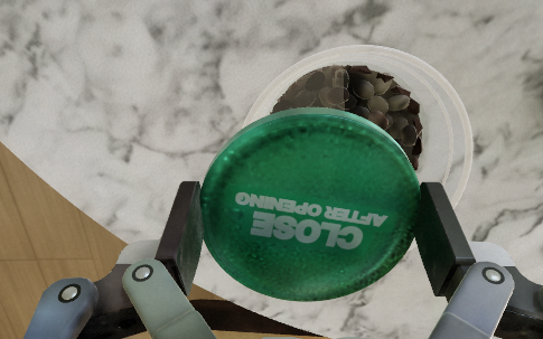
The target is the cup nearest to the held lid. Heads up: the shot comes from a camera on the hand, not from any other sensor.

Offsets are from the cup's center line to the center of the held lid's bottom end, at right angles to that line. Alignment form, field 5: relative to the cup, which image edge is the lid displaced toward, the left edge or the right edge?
Left edge
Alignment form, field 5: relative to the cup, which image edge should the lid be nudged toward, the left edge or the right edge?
Right edge
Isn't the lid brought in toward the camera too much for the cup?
No
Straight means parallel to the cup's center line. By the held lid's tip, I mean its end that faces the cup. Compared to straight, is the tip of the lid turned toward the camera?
Yes
